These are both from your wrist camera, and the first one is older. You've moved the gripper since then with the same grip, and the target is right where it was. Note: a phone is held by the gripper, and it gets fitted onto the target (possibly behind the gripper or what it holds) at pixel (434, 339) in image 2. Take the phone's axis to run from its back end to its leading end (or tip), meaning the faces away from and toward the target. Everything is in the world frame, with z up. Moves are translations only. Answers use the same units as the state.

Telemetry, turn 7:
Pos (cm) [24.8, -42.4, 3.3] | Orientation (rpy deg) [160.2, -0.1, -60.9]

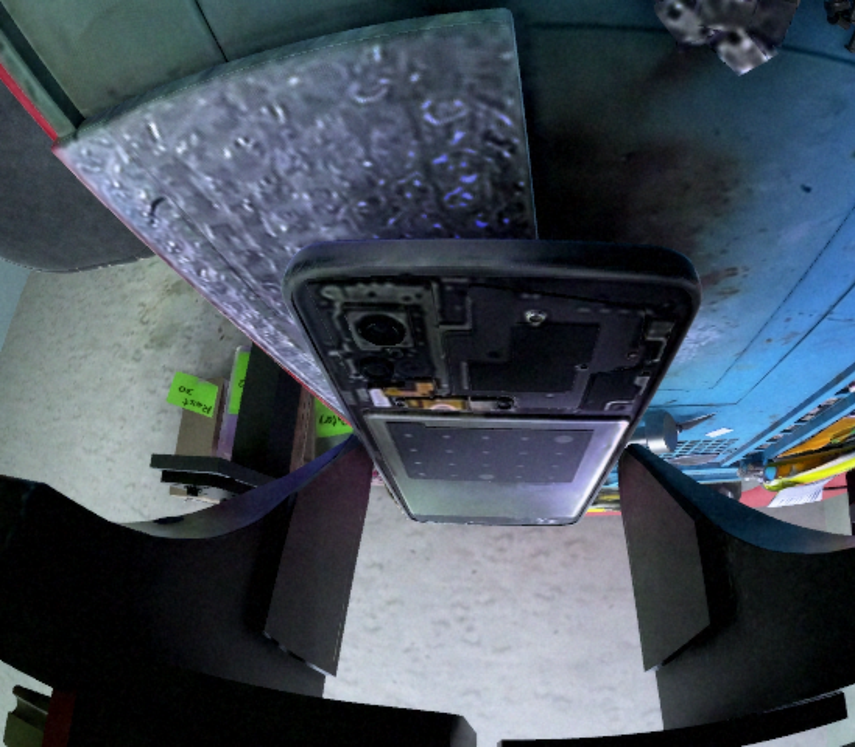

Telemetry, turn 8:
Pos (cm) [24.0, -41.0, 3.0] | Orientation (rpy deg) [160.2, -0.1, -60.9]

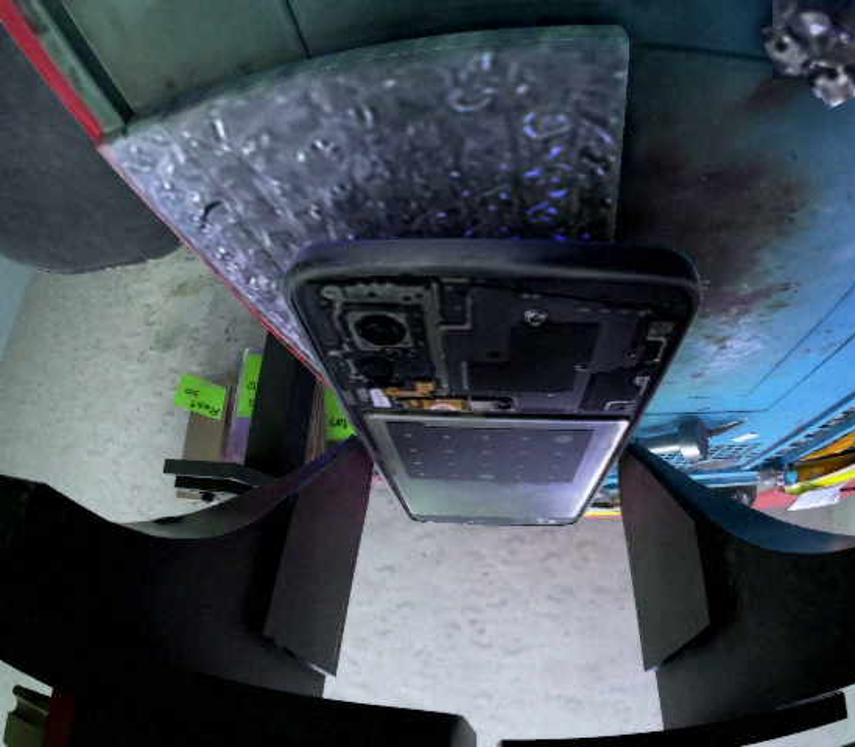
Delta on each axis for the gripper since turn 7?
[-0.8, 1.4, -0.3]

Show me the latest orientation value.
[160.2, -0.1, -60.9]

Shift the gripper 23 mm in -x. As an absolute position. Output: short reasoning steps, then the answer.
Now at [24.0, -41.0, 3.0]
Move by [-2.3, 0.0, 0.0]
x: 24.0 - 2.3 = 21.7
y: -41.0 + 0.0 = -41.0
z: 3.0 + 0.0 = 3.0
So: [21.7, -41.0, 3.0]
